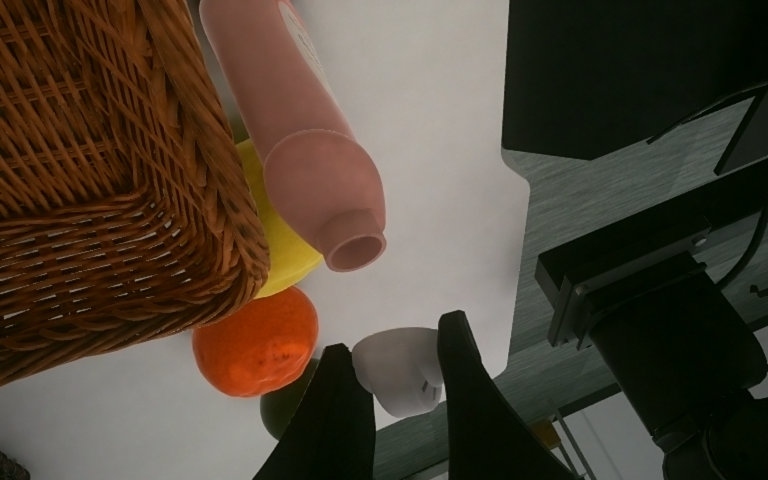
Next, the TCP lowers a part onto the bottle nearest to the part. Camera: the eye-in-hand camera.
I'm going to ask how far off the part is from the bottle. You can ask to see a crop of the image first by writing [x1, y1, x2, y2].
[230, 150, 560, 480]
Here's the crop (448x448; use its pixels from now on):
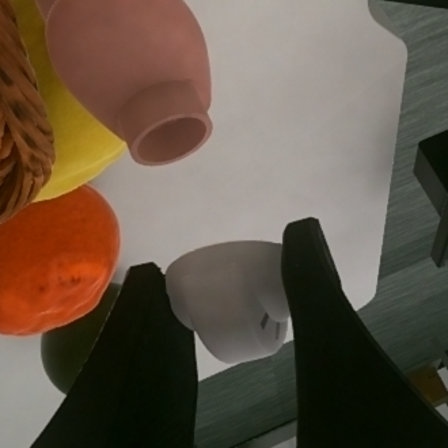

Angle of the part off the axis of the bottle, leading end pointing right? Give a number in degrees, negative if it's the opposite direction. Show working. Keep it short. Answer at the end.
Leading end at [232, 265]
10 mm back along its center line: [238, 311]
If it were straight, that would be at [251, 308]
The difference has a component of 13.5 px left
At about 4.96 px/mm, that's 13.5 / 4.96 = 2.7 mm
Its tail end leans asin(2.7 / 10) = 16° that way, so its leading end points right
Final answer: 16

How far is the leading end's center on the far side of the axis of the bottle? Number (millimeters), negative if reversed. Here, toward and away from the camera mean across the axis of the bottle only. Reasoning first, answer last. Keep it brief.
Leading end at [232, 265], bottle at [172, 140]
Gap along the axis ≈ 28.8 mm
Pushed straight on, it lands at [183, 154]
Its miss has a component of 17.8 px away from the camera
Scale that way ≈ 2.24 px/mm
Offset = 17.8 / 2.24 = 7.9 mm
Final answer: 7.9
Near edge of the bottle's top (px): [162, 119]
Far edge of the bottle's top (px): [181, 159]
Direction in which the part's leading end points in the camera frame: [-0.10, -0.85, 0.52]
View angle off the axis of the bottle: 60°
